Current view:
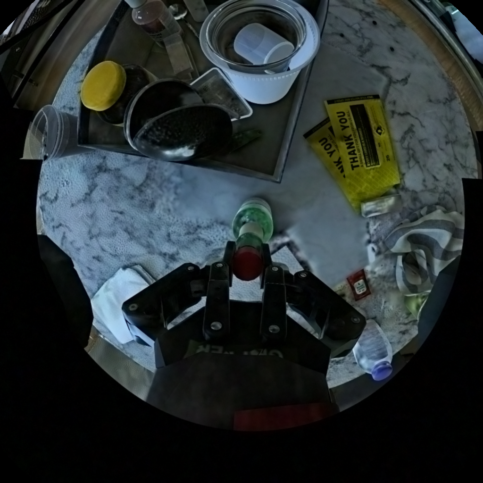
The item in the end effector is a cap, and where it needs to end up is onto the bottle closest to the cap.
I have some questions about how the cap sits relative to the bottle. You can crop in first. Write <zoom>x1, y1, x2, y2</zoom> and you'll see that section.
<zoom>200, 210, 300, 310</zoom>
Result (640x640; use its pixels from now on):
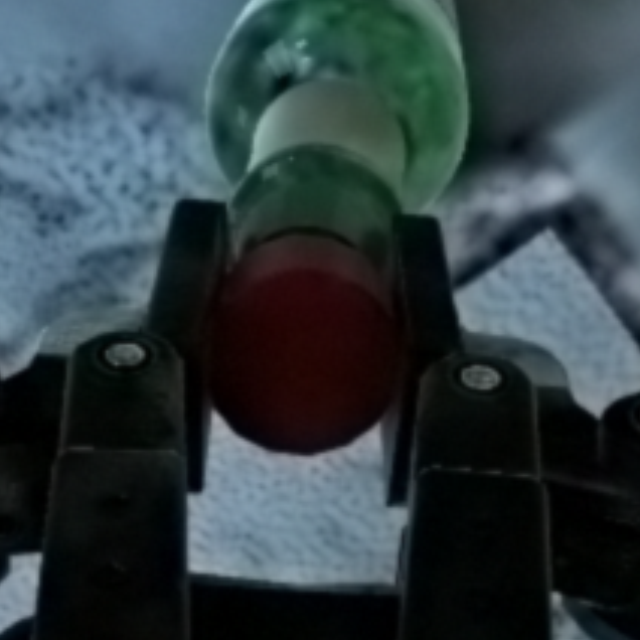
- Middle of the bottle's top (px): [305, 291]
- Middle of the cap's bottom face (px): [302, 321]
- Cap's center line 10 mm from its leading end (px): [301, 350]
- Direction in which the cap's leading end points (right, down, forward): [0.04, -0.26, 0.96]
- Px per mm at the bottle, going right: 7.9
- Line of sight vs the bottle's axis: 23°
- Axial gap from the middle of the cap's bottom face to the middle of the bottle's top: 1.6 mm
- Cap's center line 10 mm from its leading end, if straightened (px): [296, 355]
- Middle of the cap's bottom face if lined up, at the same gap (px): [304, 296]
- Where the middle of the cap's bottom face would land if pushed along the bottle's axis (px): [303, 316]
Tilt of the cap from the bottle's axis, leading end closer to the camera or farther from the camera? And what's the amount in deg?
4° farther
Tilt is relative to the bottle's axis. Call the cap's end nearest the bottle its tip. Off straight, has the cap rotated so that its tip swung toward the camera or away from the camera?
Away from the camera
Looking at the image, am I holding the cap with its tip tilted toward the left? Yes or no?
Yes
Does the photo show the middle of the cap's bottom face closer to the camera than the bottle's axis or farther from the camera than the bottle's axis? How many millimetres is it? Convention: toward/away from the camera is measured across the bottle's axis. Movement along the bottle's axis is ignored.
3.5 mm farther
